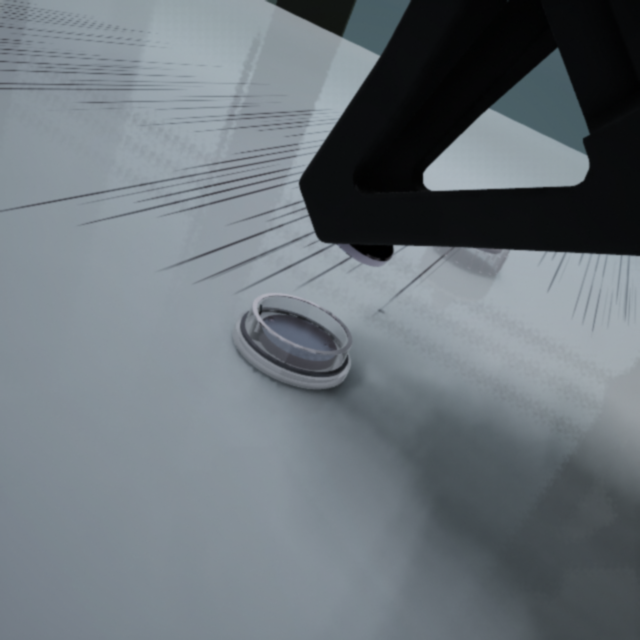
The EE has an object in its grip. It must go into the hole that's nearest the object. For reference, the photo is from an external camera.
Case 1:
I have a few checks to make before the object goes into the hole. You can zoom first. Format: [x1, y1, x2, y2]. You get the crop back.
[210, 120, 490, 400]
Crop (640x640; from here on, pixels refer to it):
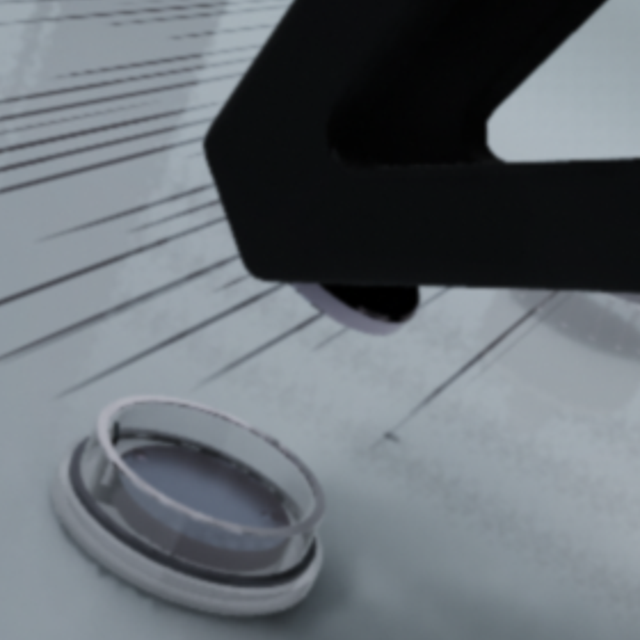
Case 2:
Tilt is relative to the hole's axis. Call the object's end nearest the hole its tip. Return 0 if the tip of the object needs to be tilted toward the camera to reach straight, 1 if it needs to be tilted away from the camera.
0
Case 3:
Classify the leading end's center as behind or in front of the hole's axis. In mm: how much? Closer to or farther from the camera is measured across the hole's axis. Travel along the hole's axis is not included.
0.5 mm in front
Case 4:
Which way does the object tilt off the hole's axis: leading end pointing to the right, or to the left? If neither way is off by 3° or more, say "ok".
left
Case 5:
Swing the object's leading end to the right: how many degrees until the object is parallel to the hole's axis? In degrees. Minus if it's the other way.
18.2
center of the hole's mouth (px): (212, 462)
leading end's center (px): (323, 260)
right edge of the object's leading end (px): (399, 326)
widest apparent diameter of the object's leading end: 206 px
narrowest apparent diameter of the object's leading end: 90 px
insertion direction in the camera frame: [-0.37, 0.82, 0.43]
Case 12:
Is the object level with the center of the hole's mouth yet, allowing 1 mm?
no
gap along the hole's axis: 24.9 mm
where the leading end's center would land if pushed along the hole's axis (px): (228, 471)
